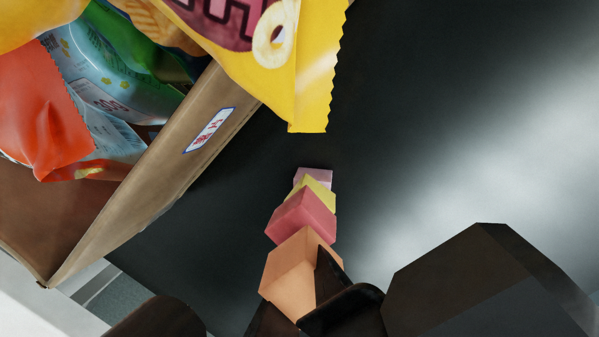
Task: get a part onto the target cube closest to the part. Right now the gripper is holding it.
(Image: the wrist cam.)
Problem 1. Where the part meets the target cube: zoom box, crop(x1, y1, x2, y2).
crop(240, 140, 420, 320)
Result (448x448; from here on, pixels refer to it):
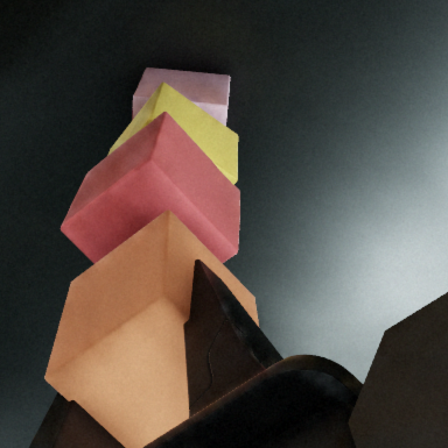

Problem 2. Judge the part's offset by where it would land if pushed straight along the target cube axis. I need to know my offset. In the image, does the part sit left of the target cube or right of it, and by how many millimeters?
Right of it, 6.7 mm

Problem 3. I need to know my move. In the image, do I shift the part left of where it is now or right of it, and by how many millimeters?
Left of it, 6.7 mm

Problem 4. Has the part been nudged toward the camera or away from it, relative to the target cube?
Away from it

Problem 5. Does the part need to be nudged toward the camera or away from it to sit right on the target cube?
Toward it

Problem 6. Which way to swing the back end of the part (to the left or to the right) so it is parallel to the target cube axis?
Left

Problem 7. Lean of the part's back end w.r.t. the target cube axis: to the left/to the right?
Right

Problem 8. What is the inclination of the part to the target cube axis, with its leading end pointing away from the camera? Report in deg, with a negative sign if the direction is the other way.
1.0

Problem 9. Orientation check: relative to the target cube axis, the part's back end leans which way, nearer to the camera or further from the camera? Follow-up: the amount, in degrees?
1.0° nearer

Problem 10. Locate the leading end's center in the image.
[162, 288]

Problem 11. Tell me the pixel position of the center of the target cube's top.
[147, 241]

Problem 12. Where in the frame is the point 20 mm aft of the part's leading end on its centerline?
[158, 341]

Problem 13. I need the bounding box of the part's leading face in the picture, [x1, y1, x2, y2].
[69, 206, 256, 364]

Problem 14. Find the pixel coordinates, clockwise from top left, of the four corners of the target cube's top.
[56, 229], [149, 157], [240, 254], [145, 318]

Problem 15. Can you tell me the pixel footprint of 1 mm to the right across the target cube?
3.6

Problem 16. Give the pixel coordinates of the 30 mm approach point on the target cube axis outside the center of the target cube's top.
[129, 312]

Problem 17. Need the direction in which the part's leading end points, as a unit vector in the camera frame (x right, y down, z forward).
[0.06, -0.32, 0.95]

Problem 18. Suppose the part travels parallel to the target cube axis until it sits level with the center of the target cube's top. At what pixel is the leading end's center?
[166, 268]
